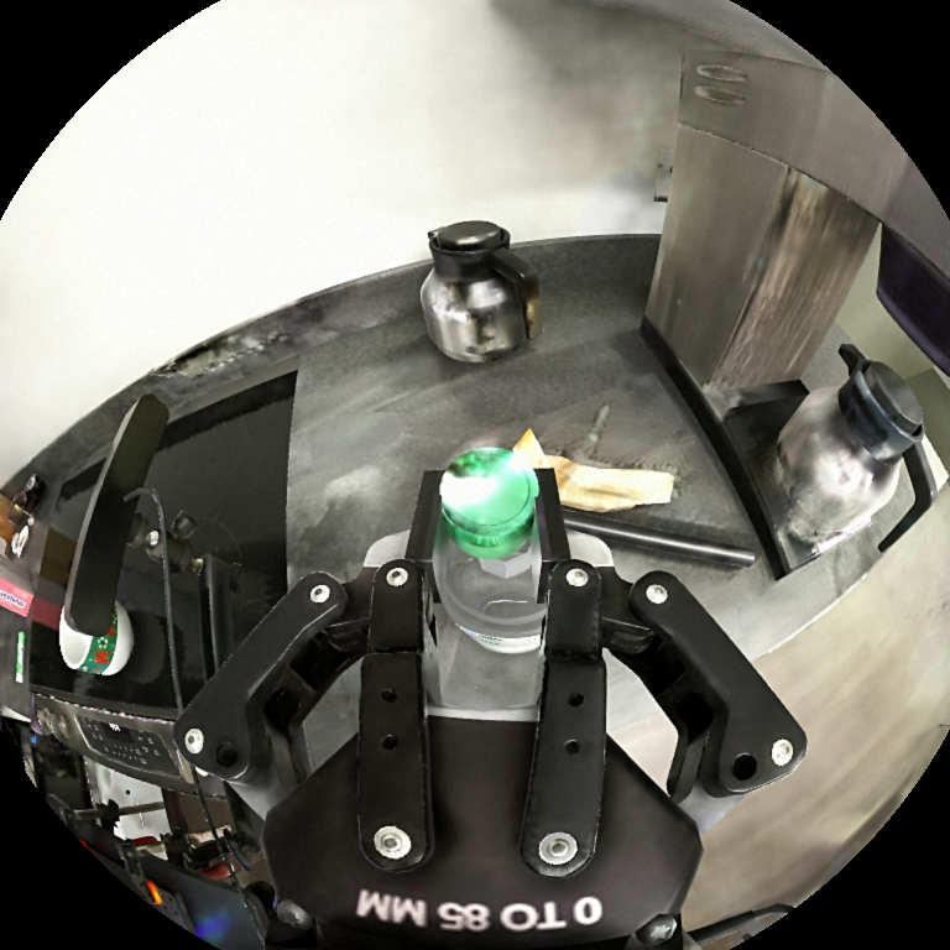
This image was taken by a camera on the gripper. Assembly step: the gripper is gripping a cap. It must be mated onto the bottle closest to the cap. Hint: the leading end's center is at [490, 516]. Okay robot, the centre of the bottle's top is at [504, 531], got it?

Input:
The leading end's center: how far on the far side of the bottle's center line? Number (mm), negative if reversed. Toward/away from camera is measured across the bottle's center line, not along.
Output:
3.4

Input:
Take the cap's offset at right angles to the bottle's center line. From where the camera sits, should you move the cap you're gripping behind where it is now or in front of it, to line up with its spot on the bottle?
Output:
In front

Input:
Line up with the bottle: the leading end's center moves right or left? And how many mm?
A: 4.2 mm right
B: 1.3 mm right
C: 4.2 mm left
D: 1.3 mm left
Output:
A

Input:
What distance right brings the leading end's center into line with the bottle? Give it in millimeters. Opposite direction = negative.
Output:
4.2

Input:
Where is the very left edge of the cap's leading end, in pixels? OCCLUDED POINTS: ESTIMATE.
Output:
[445, 520]

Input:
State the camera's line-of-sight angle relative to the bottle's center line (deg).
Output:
22

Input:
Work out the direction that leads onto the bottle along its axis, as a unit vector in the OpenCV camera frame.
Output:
[0.10, 0.52, 0.85]

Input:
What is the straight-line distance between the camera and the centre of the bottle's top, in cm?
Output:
13.1 cm

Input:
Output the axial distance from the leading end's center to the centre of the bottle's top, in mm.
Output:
6.6

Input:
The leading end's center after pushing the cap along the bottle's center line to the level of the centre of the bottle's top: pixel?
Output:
[491, 524]
